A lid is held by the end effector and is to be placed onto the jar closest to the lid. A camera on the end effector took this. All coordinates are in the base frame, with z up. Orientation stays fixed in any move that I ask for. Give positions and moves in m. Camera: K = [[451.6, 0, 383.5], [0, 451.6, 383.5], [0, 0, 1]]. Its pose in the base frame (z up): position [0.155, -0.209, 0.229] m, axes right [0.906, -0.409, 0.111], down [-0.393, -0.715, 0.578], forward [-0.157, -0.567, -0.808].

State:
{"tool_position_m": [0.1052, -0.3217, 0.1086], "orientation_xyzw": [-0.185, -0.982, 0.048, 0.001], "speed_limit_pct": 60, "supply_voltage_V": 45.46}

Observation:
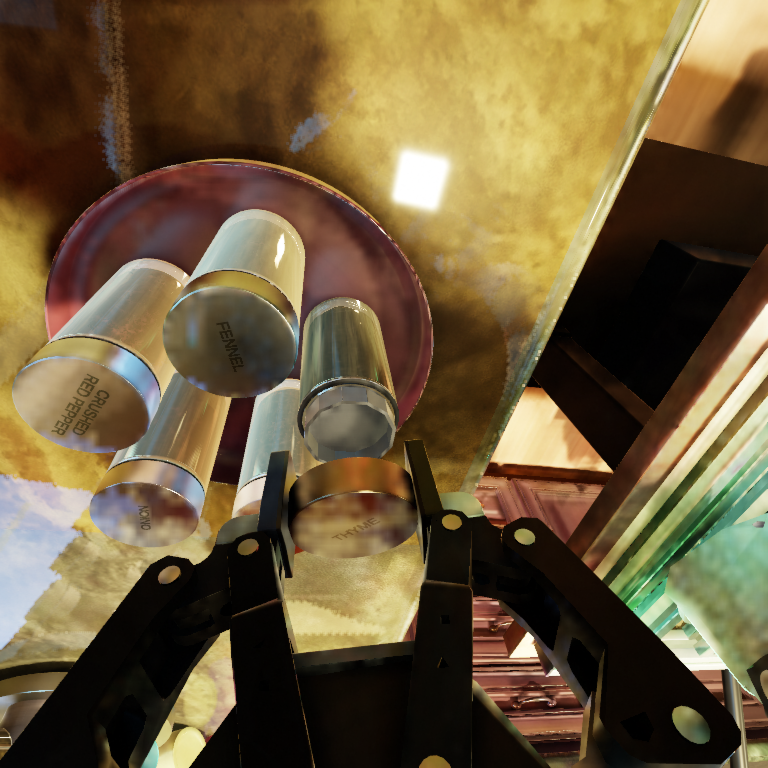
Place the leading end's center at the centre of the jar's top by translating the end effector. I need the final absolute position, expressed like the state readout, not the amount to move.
[0.1048, -0.3242, 0.0764]
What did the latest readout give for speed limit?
60%
